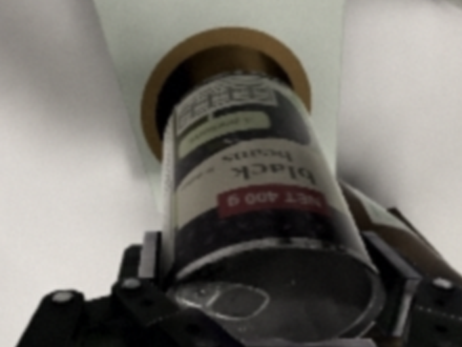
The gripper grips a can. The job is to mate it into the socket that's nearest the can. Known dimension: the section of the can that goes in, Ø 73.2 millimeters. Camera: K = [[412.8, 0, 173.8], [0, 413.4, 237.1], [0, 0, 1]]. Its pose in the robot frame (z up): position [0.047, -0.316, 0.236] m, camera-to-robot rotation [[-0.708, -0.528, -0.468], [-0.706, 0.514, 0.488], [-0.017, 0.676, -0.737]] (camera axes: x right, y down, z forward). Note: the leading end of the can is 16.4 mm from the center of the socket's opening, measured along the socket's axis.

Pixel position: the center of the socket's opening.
(224,118)
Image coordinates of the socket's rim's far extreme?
(234,174)
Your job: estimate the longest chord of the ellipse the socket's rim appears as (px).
143 px
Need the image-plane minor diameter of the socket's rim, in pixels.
129 px
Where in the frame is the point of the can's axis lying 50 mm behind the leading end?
(246,204)
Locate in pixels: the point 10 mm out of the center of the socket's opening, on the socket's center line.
(226,126)
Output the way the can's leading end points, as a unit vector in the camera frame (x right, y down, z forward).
[-0.01, -0.73, 0.68]
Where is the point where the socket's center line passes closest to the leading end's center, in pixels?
(227,132)
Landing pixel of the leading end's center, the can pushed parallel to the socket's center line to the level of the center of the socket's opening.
(232,123)
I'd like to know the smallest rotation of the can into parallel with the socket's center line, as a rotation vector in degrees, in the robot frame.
[2, 4, 0]
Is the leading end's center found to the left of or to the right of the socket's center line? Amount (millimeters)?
right, 3.3 mm
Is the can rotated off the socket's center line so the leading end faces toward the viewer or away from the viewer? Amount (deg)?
toward, 4.9°
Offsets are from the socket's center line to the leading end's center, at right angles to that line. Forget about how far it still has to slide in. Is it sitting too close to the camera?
No
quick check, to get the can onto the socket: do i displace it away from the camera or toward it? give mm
toward the camera, 4.0 mm
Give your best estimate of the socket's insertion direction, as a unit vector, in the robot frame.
[0.00, 0.00, -1.00]
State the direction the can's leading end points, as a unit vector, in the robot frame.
[0.07, -0.04, -1.00]
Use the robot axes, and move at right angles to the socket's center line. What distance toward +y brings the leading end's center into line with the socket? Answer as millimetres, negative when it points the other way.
+0.8
